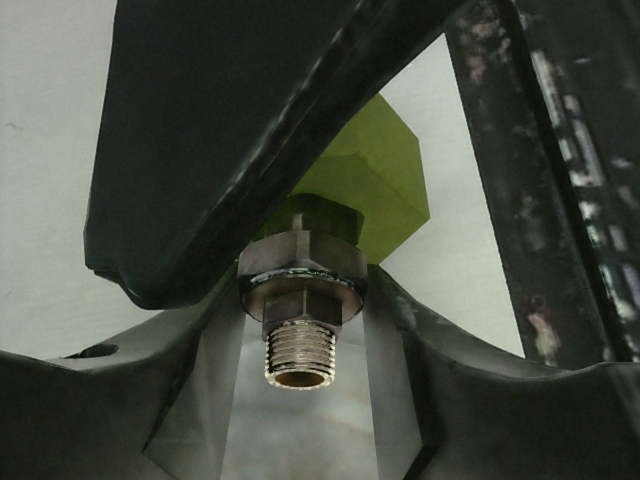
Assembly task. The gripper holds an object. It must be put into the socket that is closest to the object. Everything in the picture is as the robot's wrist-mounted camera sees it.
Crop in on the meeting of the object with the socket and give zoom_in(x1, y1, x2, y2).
zoom_in(150, 30, 500, 380)
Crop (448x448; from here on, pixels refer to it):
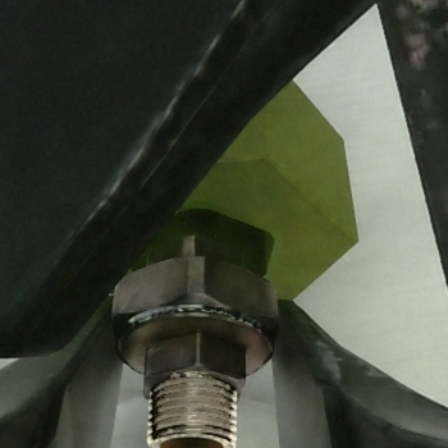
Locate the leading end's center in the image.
[197, 261]
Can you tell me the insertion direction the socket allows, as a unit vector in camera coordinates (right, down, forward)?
[0.01, -0.86, 0.51]
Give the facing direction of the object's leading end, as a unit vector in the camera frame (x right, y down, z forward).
[0.00, -0.80, 0.60]
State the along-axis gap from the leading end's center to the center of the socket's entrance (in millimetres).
4
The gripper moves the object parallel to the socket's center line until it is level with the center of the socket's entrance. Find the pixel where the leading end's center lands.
[197, 248]
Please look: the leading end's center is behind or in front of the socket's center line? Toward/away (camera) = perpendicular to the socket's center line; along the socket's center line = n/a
In front
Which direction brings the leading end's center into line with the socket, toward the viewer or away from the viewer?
Away
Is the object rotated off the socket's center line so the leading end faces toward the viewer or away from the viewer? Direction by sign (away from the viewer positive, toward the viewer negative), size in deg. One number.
6
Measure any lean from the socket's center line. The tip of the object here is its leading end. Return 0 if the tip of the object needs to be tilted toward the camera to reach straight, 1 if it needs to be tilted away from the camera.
0
